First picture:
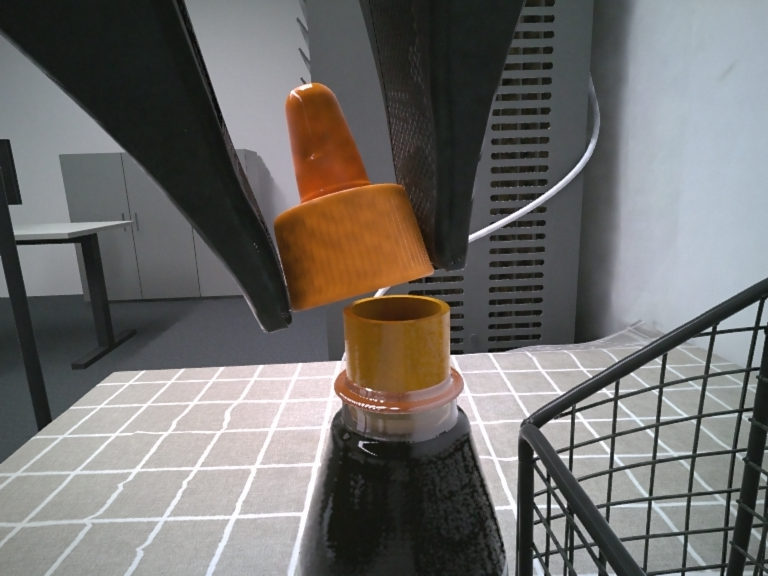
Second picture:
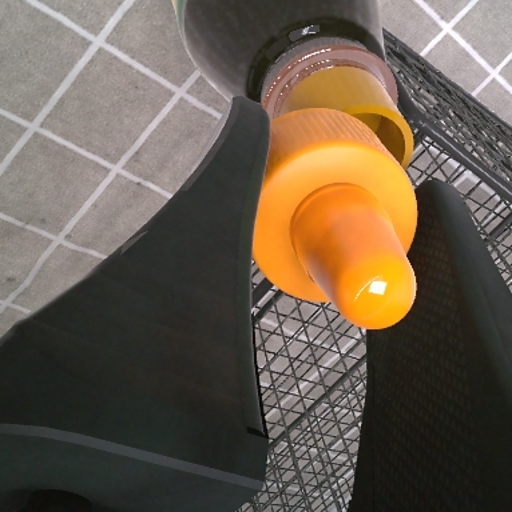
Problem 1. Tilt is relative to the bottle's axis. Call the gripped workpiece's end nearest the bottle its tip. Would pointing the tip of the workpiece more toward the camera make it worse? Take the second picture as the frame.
No

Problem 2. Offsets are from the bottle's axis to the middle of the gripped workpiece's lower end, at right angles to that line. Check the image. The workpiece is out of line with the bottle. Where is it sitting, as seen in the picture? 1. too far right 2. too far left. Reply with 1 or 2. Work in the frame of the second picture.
2

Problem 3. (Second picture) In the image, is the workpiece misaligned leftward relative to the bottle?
Yes
